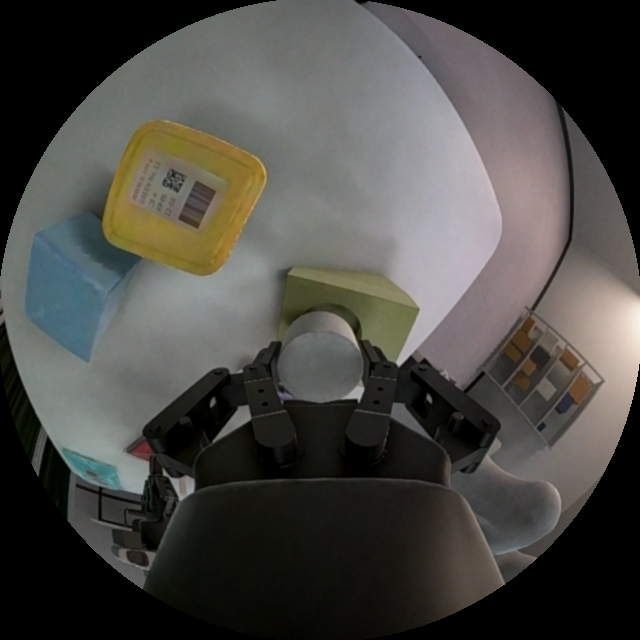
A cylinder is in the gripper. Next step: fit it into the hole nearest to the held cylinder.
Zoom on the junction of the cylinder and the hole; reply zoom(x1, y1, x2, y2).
zoom(270, 260, 400, 390)
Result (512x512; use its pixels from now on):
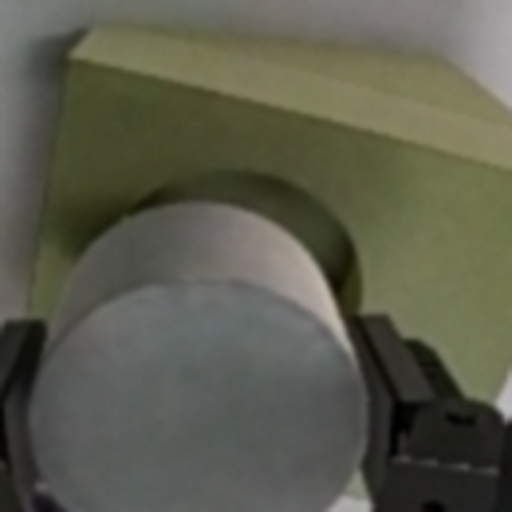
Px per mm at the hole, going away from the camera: 4.2
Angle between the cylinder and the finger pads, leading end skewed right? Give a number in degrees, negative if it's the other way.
-1
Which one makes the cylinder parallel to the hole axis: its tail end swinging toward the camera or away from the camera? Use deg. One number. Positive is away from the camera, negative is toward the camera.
7
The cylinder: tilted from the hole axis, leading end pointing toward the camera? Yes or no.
No
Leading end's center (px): [195, 333]
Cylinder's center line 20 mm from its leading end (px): [197, 384]
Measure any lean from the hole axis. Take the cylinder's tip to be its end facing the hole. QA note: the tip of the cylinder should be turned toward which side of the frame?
Right
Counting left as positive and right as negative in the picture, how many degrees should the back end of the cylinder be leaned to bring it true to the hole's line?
5°
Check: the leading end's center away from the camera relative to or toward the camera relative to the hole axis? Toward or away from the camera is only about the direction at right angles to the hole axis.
Away
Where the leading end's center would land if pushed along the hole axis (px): [202, 295]
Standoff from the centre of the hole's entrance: 15 mm
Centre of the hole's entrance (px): [231, 291]
